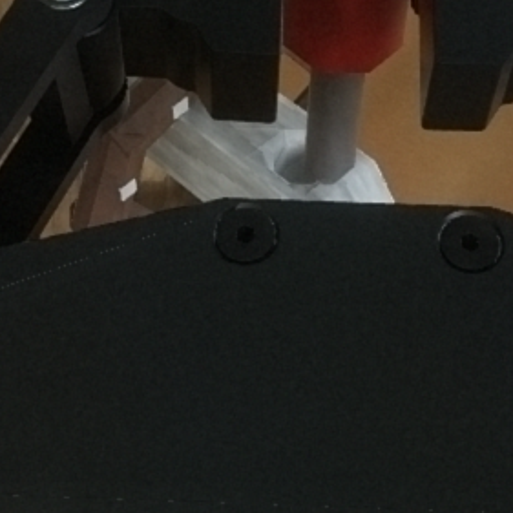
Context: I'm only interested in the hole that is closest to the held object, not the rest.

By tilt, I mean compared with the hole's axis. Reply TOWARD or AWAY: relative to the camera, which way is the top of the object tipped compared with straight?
TOWARD
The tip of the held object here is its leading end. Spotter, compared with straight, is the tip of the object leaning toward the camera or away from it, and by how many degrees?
Away from the camera, 6.1°
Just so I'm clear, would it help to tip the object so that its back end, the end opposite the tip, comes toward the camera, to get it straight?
No
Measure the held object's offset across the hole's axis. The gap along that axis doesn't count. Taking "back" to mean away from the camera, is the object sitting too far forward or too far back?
too far forward
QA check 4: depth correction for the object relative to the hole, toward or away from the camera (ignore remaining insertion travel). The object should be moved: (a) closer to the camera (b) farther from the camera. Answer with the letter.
b
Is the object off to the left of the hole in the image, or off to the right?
It's off to the right.
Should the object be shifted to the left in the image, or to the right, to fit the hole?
It should be shifted to the left.
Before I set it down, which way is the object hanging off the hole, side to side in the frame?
Right
